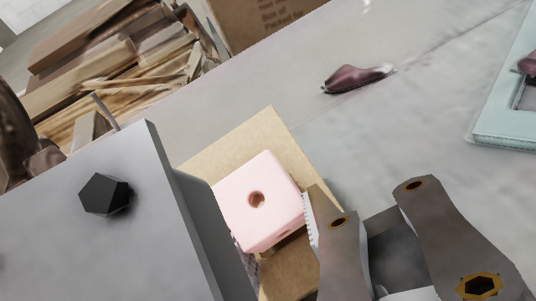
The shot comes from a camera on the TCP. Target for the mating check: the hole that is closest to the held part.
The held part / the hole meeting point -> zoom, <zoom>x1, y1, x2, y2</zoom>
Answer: <zoom>180, 91, 390, 301</zoom>
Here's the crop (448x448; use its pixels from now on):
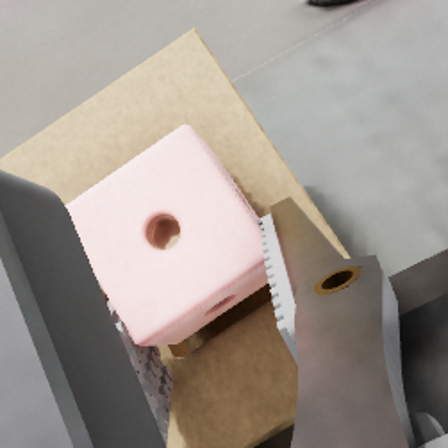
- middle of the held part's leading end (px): (195, 247)
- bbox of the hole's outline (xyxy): [106, 161, 299, 361]
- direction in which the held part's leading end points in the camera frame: [0.21, 0.24, 0.95]

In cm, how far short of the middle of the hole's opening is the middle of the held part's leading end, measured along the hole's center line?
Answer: Unclear from nearly end-on: probably 0.00 to 1.20 cm. A side view would settle it.
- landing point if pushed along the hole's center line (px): (195, 247)
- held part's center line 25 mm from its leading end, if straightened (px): (166, 234)

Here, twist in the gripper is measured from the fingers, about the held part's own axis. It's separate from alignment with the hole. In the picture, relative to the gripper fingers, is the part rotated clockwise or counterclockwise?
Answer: It's rotated counterclockwise.

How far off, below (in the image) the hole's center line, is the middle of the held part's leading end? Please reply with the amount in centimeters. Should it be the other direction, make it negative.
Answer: -0.25

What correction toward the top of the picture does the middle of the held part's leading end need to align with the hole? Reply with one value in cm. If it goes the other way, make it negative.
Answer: -0.25

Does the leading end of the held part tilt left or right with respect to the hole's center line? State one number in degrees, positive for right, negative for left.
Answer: -0.6
